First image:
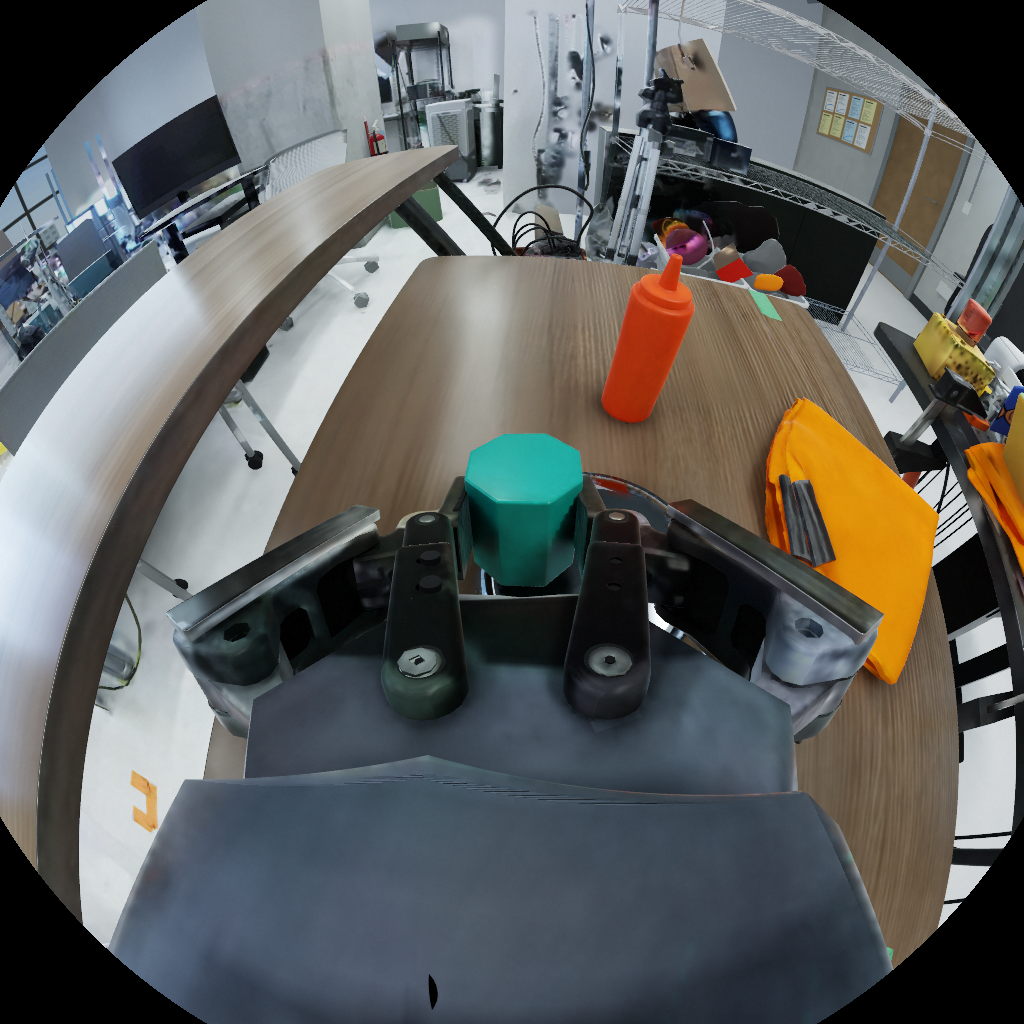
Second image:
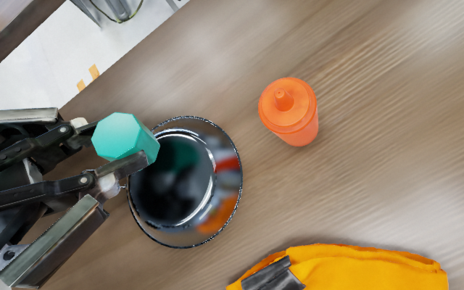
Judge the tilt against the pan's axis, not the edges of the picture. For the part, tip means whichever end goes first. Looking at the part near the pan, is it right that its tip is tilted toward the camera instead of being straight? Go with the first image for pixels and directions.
Yes
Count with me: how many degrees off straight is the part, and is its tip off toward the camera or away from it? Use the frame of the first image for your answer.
15 degrees, toward the camera.
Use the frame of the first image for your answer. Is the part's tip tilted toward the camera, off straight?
Yes.
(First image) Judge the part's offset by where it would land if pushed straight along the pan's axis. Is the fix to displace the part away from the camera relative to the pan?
Yes
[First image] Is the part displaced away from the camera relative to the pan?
No
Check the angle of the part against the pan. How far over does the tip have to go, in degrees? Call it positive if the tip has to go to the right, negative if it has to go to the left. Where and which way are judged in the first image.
-4°
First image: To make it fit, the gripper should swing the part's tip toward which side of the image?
Left
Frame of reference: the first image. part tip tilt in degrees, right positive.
4
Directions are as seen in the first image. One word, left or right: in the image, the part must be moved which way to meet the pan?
right
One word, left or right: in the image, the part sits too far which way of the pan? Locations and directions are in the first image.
left
